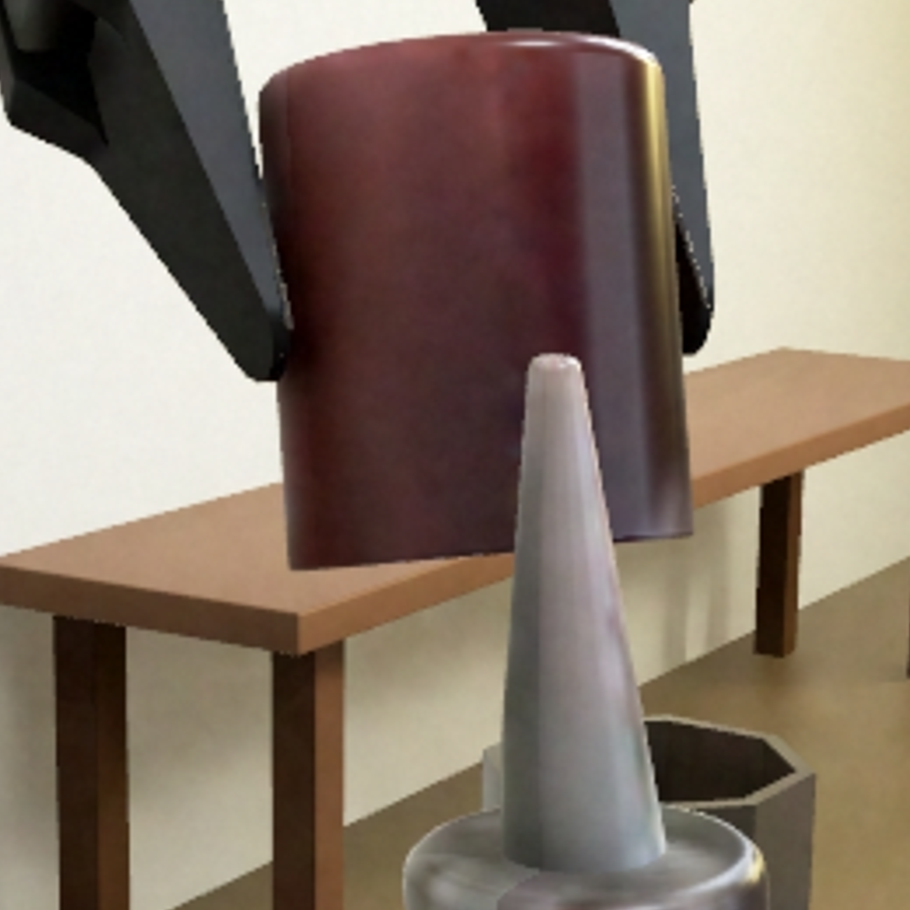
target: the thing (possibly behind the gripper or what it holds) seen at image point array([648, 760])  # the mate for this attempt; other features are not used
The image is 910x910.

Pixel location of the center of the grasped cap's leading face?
(494, 555)
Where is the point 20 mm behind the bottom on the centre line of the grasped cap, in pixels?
(469, 290)
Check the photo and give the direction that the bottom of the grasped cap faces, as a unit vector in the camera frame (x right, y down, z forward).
[0.09, 1.00, 0.04]
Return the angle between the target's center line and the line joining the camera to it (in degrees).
73
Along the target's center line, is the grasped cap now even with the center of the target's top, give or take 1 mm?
no
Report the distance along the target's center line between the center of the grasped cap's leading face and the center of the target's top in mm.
17.7 mm
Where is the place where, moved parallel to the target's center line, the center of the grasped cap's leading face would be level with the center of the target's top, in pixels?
(490, 779)
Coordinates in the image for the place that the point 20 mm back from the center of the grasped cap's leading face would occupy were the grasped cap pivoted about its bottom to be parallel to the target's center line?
(498, 290)
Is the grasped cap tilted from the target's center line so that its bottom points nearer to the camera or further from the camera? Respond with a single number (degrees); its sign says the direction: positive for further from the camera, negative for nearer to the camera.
-12
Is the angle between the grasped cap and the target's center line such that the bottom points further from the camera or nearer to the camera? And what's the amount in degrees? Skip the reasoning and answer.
12° nearer
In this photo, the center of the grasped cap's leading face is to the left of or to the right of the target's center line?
left
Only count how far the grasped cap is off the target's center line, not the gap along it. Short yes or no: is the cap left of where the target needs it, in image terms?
Yes
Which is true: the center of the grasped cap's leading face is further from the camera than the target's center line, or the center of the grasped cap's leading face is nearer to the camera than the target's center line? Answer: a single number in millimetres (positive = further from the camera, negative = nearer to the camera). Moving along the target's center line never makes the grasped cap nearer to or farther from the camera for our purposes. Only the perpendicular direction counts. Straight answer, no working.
-6.0
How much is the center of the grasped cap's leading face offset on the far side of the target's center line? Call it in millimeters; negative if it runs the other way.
-6.0
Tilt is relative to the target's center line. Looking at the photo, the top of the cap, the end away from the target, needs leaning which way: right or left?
right
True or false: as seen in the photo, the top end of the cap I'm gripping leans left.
True
